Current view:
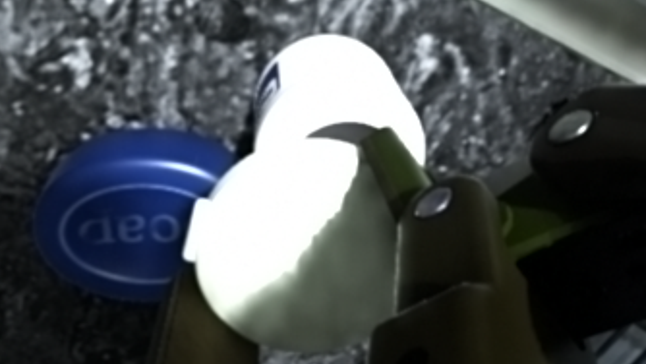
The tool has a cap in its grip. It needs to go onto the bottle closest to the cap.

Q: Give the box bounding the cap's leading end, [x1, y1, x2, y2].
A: [197, 138, 418, 331]
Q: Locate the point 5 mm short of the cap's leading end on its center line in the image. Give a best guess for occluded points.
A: [311, 254]
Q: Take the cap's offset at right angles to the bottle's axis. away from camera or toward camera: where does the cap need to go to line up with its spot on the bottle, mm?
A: away from camera, 12 mm
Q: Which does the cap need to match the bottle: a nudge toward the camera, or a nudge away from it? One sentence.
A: It needs a nudge away from the camera.
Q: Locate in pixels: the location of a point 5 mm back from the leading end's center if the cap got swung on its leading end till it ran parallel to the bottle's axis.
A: [311, 254]
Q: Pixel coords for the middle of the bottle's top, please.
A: [345, 181]
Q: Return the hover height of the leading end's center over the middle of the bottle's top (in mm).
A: 47 mm
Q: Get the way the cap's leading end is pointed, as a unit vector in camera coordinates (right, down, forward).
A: [-0.05, -0.42, 0.90]
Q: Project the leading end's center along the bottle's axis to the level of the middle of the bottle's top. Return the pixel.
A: [295, 149]
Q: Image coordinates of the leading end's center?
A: [309, 241]
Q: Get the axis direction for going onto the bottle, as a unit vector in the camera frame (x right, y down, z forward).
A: [-0.05, -0.42, 0.91]
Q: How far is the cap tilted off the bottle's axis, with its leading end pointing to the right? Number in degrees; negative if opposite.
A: 0
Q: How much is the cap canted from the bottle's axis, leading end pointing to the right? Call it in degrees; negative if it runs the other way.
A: 0
